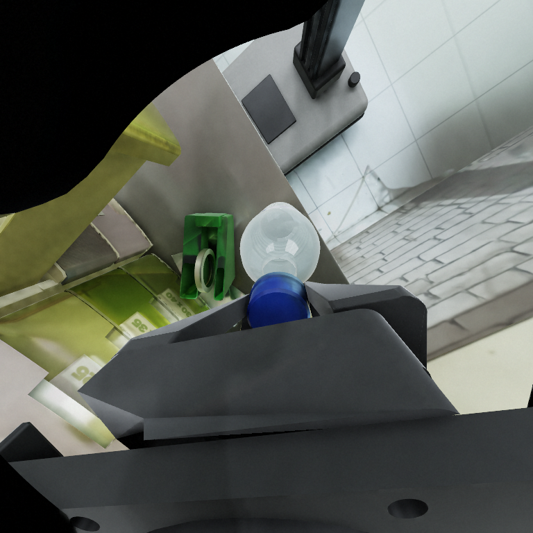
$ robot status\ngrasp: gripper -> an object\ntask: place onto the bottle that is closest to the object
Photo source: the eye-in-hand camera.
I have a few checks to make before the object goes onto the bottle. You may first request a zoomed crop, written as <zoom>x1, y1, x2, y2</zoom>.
<zoom>240, 240, 340, 340</zoom>
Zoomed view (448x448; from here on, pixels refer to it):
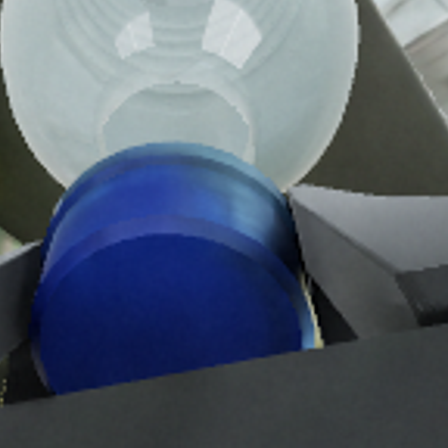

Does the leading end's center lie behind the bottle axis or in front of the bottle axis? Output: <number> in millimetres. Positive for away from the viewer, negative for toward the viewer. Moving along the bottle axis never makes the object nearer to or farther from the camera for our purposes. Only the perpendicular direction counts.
+3

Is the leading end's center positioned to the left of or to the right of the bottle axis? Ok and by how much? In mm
0 mm

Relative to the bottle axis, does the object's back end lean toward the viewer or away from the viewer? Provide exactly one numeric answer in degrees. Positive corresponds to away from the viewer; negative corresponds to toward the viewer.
+2

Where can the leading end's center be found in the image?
(173, 260)

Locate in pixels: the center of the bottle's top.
(175, 156)

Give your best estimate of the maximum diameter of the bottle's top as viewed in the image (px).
157 px

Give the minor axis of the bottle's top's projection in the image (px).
144 px

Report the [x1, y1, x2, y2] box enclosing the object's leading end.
[45, 141, 304, 368]

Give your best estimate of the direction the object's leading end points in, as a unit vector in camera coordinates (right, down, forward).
[0.08, -0.37, 0.93]

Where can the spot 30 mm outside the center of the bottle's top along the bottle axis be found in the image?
(174, 240)

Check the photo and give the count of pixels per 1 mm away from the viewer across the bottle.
5.6

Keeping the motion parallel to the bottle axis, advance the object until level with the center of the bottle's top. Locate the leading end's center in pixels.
(174, 174)

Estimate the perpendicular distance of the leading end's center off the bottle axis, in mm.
3 mm
